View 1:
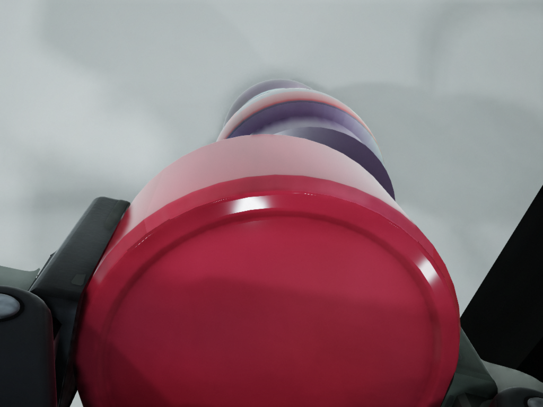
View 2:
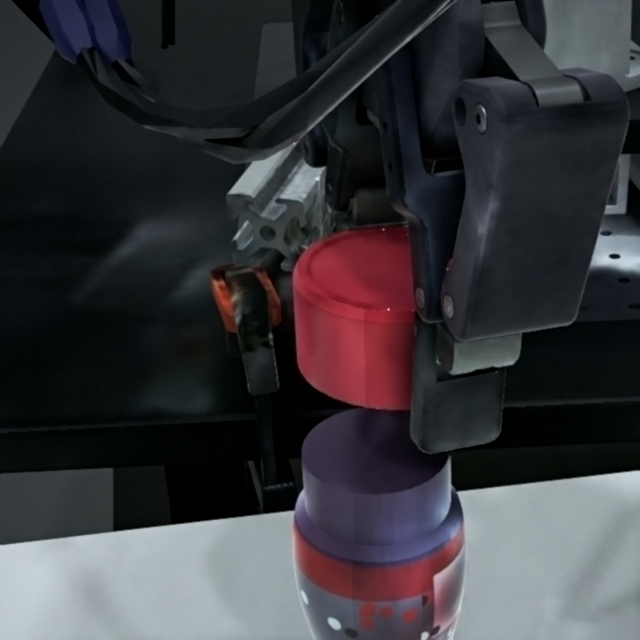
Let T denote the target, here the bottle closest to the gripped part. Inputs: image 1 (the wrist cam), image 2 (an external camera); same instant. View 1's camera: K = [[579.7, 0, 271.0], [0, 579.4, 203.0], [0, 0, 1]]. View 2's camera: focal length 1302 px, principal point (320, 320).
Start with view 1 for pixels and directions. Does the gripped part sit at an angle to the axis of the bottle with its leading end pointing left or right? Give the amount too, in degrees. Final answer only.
left, 1.4 degrees
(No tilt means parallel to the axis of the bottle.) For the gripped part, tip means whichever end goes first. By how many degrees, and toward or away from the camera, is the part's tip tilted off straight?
2.8 degrees, toward the camera.
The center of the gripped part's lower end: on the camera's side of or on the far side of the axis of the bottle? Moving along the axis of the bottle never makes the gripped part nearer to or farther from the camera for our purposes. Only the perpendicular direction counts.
camera's side
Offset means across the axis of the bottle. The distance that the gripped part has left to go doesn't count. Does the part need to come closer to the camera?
No.
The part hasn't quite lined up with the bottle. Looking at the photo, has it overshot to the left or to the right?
It has overshot to the left.
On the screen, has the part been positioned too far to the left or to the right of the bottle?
It has been positioned too far to the left.
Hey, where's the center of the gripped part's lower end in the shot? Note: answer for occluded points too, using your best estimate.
(260, 276)
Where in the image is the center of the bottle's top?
(307, 215)
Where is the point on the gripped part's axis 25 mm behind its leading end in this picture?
(269, 359)
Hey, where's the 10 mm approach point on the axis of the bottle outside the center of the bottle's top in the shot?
(311, 228)
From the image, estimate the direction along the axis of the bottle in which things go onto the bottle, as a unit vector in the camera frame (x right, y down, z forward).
[-0.04, -0.28, 0.96]
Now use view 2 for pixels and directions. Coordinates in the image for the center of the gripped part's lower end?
(396, 359)
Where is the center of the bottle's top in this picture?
(375, 448)
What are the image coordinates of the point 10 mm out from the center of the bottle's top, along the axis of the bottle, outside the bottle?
(374, 419)
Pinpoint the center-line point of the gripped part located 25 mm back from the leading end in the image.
(395, 272)
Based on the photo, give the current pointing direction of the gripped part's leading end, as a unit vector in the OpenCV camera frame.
[0.03, 0.88, 0.47]
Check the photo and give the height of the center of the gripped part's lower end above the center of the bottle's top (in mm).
36 mm
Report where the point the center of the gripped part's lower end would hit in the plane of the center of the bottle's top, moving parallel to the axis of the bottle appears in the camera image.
(398, 469)
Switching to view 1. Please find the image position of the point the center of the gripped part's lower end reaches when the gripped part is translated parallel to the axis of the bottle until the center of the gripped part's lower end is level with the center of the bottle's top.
(257, 214)
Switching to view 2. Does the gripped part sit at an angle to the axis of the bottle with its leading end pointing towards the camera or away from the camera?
towards
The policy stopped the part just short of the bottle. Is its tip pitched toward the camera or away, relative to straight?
Its tip is pitched toward the camera.
